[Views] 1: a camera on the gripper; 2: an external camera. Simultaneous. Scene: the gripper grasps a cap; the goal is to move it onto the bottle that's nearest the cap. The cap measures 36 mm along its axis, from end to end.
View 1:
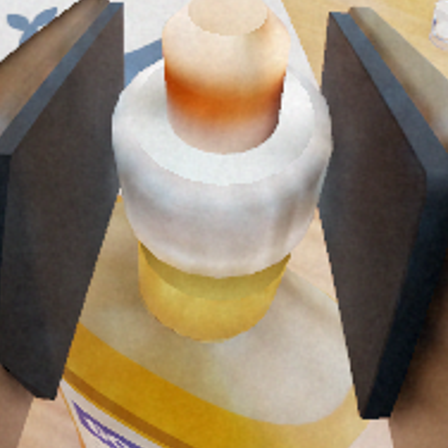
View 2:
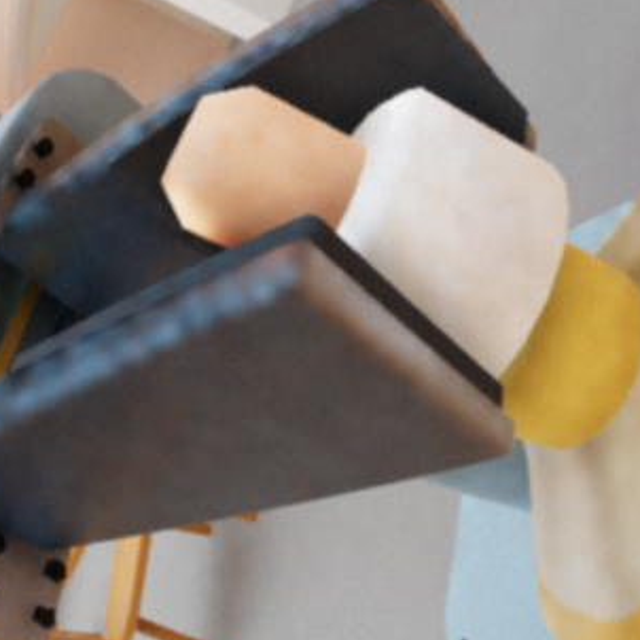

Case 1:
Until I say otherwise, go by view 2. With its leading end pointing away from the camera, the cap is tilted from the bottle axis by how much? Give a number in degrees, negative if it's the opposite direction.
-5

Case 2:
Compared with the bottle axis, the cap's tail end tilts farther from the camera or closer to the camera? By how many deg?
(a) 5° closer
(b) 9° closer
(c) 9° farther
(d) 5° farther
d

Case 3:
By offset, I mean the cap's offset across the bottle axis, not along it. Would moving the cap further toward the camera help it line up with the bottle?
No

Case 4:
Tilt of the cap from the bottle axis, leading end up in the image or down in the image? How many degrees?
down, 2°

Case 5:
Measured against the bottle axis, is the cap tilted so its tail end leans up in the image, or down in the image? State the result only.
up
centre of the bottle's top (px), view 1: (216, 231)
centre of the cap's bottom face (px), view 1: (220, 191)
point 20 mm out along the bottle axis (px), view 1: (231, 149)
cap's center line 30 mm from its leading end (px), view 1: (226, 49)
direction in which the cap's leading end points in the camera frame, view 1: [-0.02, 0.62, 0.79]
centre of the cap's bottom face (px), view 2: (480, 285)
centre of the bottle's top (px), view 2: (480, 316)
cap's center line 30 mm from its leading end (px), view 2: (235, 165)
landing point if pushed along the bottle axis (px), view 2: (507, 297)
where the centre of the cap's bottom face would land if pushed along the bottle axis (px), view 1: (217, 205)
